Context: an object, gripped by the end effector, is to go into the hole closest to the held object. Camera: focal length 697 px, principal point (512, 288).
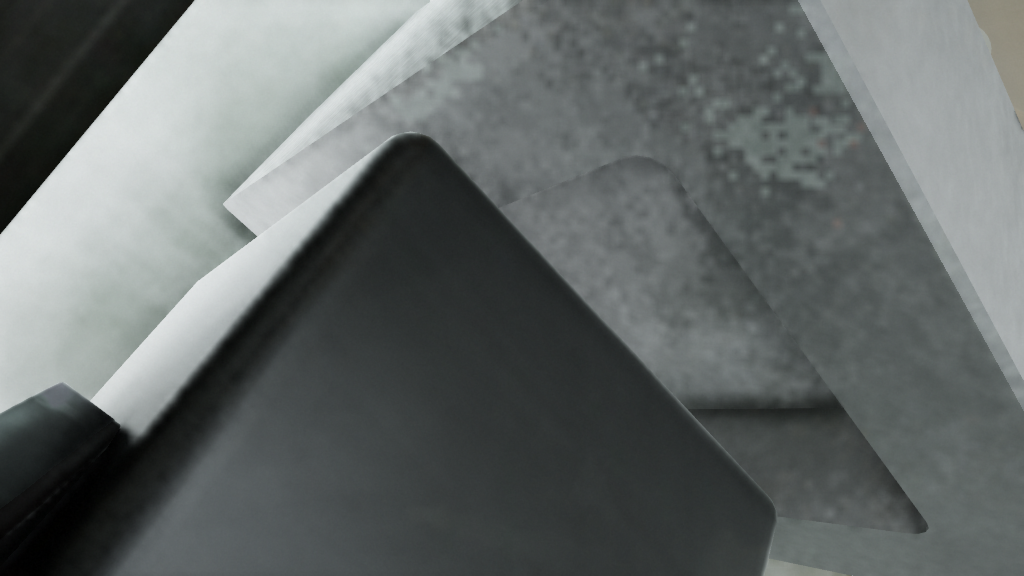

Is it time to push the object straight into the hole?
Not yet. Tilt the object's back end 3.5° left and 2.6° away from the camera, pivoting on its leading end. Move the object 20.7 mm right and 2.4 mm away from the camera. Then guide it straight in.
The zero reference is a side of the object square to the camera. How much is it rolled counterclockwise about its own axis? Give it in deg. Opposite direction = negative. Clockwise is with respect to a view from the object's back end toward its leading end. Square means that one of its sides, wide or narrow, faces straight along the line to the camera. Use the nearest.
-29.5
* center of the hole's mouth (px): (609, 386)
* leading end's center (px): (467, 374)
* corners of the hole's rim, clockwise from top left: (340, 257), (656, 150), (944, 547), (588, 490)
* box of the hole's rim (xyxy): [340, 150, 944, 547]
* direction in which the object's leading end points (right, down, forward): [0.41, -0.75, 0.53]
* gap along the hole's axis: 11.5 mm
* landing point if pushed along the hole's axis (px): (502, 318)
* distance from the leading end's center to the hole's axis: 20.8 mm
